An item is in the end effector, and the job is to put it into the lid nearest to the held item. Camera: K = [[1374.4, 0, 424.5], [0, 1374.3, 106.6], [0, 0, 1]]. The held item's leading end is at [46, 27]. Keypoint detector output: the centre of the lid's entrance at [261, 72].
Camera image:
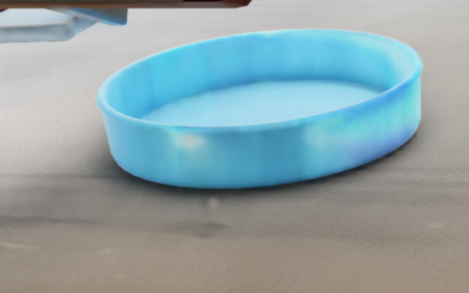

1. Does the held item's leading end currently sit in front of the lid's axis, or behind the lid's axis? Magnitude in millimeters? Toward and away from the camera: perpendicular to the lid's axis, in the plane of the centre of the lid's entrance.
in front, 16.2 mm

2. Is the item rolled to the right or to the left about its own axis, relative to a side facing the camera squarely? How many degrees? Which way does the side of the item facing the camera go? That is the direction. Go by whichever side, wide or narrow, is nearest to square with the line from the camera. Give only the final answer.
left, 30°

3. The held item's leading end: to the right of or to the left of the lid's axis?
left

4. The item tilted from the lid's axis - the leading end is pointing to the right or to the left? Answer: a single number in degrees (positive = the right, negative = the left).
0

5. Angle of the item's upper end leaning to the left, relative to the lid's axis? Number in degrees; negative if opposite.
0

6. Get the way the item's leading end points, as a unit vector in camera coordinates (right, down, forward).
[0.08, 0.95, 0.31]

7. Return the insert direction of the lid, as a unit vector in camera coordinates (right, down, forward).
[0.08, 0.95, 0.32]

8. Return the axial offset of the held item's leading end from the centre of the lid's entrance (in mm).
19.4 mm

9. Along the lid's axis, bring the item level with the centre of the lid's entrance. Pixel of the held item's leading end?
[63, 124]

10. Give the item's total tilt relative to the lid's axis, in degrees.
0°
